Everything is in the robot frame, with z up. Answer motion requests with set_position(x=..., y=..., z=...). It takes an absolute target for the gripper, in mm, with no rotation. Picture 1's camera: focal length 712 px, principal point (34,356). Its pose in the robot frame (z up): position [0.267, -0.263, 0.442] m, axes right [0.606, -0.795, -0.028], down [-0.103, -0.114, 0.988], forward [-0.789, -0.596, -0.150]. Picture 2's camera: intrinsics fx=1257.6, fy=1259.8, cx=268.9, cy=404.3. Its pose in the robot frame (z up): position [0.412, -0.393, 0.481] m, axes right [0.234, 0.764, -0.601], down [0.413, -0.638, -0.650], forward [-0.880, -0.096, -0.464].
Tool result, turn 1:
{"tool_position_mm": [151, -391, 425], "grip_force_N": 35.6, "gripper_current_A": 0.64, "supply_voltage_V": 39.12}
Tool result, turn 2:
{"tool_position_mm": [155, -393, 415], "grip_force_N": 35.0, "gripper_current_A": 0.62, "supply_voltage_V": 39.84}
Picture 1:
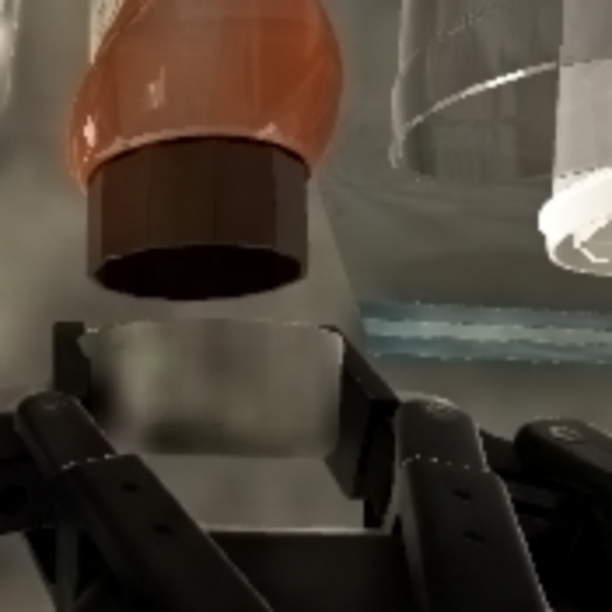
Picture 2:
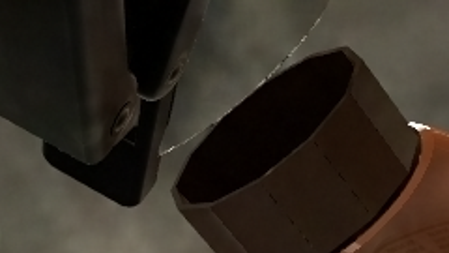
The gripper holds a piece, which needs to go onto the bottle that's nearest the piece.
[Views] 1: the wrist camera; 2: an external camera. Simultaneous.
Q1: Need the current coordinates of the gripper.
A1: [155, -393, 415]

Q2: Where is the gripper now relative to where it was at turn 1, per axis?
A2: [4, -2, -10]

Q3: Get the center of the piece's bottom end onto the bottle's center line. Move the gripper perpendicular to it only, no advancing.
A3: set_position(x=152, y=-394, z=415)
